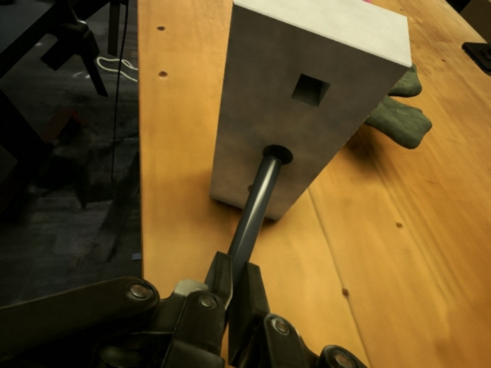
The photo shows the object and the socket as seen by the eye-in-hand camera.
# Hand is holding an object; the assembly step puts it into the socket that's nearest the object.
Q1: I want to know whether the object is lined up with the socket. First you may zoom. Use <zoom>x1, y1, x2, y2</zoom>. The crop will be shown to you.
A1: <zoom>220, 110, 340, 230</zoom>
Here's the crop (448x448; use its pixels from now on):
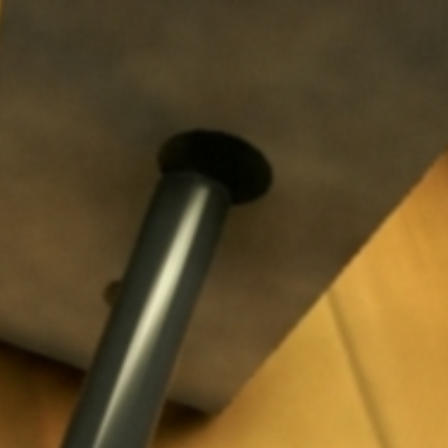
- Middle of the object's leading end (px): (198, 183)
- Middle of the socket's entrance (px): (214, 169)
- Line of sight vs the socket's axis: 51°
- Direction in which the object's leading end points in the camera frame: [0.33, -0.90, 0.28]
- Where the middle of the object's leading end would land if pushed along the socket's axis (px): (202, 168)
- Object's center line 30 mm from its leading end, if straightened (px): (146, 360)
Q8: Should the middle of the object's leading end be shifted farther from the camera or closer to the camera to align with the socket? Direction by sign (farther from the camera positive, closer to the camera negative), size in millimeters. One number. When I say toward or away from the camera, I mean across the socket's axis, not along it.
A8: -0.6
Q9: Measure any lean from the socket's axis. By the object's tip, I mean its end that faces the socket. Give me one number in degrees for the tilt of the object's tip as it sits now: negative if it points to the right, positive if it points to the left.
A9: -3°
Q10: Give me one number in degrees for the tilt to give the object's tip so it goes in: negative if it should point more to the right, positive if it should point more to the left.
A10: +3°
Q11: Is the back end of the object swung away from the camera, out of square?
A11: Yes
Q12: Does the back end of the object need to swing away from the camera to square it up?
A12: No
